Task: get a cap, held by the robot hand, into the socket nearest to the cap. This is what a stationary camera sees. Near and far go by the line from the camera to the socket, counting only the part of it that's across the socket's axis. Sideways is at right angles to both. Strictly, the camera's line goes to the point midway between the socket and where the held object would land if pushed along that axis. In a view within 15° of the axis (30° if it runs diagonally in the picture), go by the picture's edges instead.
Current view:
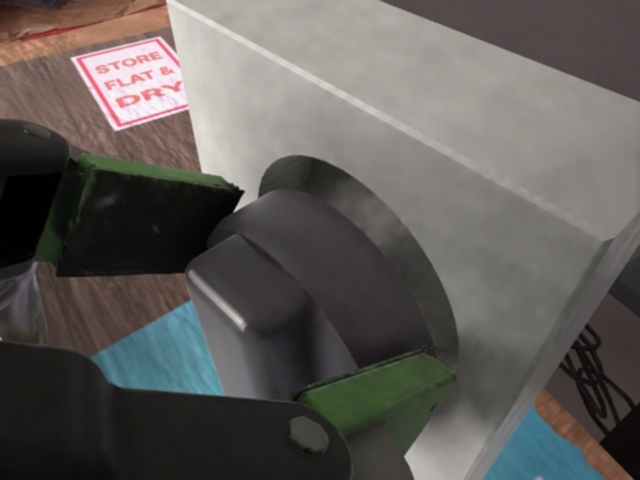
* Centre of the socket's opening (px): (343, 281)
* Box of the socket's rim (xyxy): [257, 155, 458, 394]
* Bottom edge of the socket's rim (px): (428, 394)
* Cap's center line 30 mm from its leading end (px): (233, 381)
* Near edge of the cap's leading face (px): (392, 263)
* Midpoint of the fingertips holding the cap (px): (308, 301)
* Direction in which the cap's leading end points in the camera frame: [0.74, -0.49, 0.46]
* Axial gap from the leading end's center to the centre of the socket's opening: 1.9 mm
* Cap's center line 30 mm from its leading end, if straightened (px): (234, 382)
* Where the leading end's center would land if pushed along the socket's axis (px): (341, 299)
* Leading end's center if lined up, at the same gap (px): (337, 286)
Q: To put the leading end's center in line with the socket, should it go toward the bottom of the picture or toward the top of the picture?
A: Up
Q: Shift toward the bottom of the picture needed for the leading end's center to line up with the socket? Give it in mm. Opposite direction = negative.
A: -3.1
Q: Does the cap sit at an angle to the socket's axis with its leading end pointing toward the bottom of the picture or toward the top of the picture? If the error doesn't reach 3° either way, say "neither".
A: neither
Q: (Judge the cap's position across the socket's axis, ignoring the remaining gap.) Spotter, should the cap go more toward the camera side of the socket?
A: Yes
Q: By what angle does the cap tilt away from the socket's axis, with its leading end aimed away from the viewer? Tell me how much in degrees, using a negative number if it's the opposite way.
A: -1
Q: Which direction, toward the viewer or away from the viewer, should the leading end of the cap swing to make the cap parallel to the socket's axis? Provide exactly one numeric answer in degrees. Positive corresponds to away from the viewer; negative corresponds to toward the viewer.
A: +1
